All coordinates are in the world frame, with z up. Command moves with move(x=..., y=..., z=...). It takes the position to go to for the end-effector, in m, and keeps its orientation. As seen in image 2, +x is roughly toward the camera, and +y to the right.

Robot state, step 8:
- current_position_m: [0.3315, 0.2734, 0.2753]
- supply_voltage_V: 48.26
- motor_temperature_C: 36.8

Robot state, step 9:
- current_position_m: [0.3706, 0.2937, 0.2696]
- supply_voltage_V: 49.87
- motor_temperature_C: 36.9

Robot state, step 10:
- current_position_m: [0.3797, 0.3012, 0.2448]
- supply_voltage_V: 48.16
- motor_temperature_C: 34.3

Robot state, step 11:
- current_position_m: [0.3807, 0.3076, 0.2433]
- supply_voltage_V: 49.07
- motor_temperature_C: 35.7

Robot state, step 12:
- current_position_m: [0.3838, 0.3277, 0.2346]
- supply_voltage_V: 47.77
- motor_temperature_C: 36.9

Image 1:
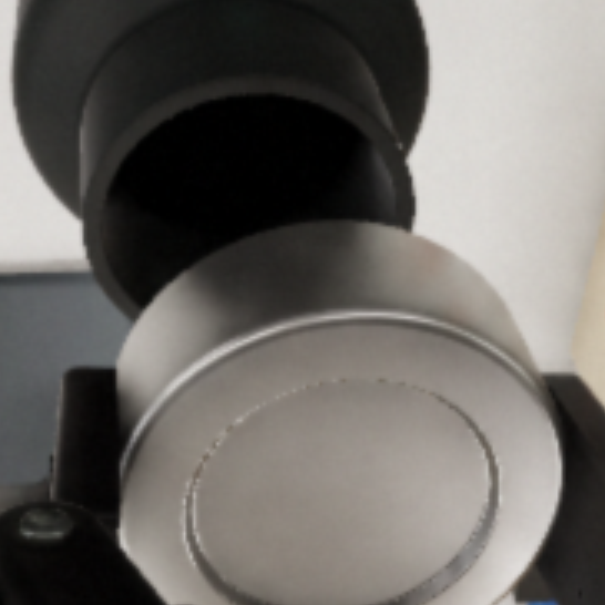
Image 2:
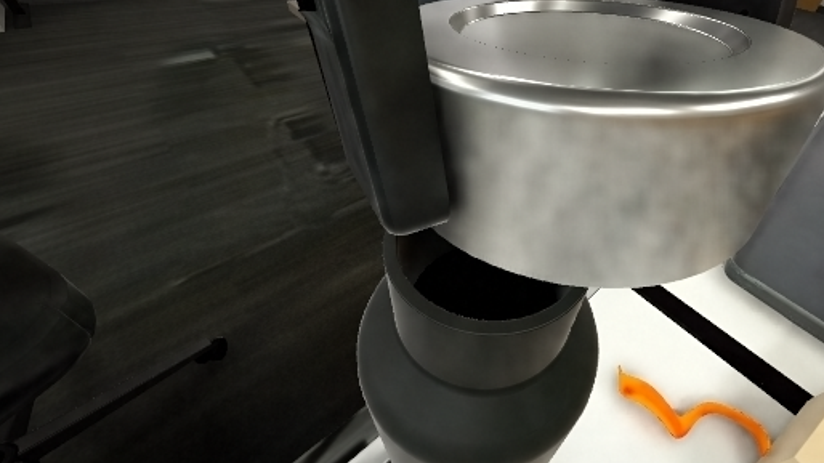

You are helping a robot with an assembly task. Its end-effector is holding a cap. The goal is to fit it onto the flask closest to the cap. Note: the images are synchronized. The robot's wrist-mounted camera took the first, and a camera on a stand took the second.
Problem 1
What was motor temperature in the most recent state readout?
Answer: 36.9 C
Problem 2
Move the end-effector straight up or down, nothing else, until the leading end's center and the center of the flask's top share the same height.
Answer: move(x=0.3838, y=0.3277, z=0.2074)
